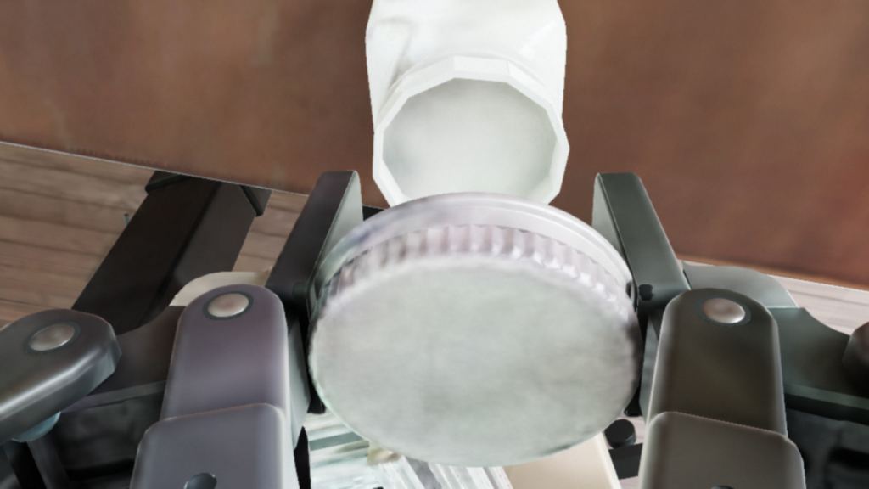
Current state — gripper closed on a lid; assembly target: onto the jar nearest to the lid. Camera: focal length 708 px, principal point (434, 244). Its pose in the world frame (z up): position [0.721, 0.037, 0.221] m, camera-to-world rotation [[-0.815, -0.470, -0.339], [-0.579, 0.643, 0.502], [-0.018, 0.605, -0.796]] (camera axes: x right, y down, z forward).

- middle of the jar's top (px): (469, 163)
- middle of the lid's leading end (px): (472, 319)
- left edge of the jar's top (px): (371, 167)
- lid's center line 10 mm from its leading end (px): (472, 377)
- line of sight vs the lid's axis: 47°
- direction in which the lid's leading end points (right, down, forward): [0.04, -0.66, 0.75]
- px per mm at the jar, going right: 5.1
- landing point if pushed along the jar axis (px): (466, 146)
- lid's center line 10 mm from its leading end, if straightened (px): (474, 374)
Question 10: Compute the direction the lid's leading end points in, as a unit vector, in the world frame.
[0.02, -0.07, -1.00]
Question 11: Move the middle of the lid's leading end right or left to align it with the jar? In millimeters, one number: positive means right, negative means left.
1
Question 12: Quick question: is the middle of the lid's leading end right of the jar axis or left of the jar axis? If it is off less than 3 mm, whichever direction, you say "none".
none
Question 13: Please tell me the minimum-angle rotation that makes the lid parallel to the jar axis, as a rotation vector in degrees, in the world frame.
[4, 1, 0]
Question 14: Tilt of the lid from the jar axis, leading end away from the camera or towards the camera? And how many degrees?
towards, 4°
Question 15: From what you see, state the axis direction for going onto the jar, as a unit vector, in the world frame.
[0.00, 0.00, -1.00]
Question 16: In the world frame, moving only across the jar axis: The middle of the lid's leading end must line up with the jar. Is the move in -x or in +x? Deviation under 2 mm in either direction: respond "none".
-x
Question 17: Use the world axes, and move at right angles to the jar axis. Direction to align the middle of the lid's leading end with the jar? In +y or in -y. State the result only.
+y
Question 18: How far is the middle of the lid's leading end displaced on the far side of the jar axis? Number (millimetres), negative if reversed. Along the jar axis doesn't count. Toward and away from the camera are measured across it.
-4
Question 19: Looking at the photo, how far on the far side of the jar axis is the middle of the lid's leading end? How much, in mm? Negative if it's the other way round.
-4
